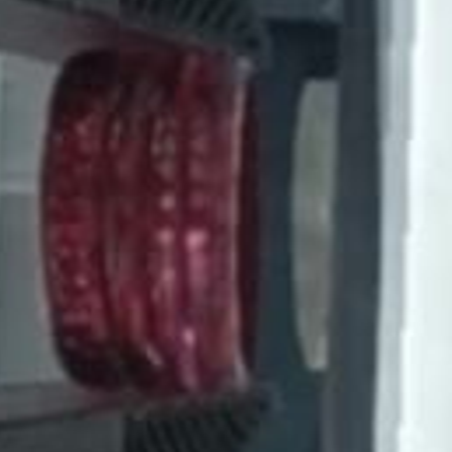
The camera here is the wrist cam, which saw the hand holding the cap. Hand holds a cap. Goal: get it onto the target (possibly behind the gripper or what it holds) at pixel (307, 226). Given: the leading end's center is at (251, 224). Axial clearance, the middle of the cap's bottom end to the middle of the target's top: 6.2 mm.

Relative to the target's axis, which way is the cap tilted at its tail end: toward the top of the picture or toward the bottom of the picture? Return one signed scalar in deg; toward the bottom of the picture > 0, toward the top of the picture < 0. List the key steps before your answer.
Leading end at (251, 224)
10 mm back along its center line: (158, 222)
If it were straight, that would be at (157, 223)
The difference has a component of 1.3 px toward the top of the picture
At about 8.99 px/mm, that's 1.3 / 8.99 = 0.1 mm
Its tail end leans asin(0.1 / 10) = 1° that way, so its leading end points toward the bottom of the picture
Final answer: -1

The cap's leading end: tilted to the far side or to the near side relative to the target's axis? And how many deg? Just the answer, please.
Near side, 9°
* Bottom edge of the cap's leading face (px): (250, 392)
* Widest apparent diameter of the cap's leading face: 336 px
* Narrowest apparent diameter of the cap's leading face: 24 px
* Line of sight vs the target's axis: 83°
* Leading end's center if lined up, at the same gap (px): (251, 226)
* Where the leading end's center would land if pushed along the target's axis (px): (308, 225)
